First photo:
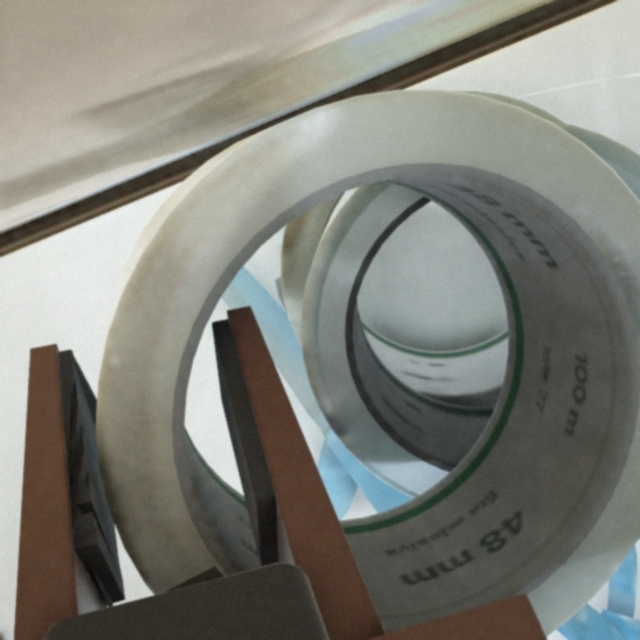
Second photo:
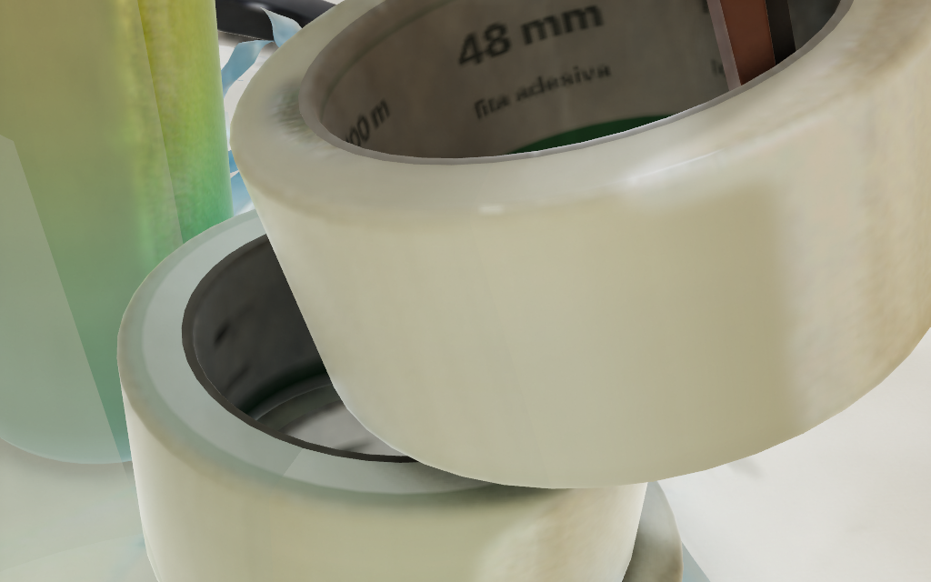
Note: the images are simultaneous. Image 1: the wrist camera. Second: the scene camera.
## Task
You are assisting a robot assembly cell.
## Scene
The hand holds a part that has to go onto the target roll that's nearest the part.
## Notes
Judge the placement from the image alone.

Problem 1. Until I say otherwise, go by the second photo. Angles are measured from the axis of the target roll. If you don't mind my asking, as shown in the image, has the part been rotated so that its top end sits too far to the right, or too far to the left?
Its top end sits 18° too far to the left.

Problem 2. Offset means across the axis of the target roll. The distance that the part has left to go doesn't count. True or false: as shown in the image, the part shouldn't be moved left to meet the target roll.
False

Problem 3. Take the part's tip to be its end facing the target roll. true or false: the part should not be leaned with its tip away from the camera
true

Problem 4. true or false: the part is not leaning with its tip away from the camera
false

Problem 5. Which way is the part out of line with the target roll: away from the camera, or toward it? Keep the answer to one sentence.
It is out of line toward the camera.

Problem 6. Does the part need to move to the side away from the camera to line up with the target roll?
Yes

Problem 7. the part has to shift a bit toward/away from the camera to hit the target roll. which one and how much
away, 6.2 mm
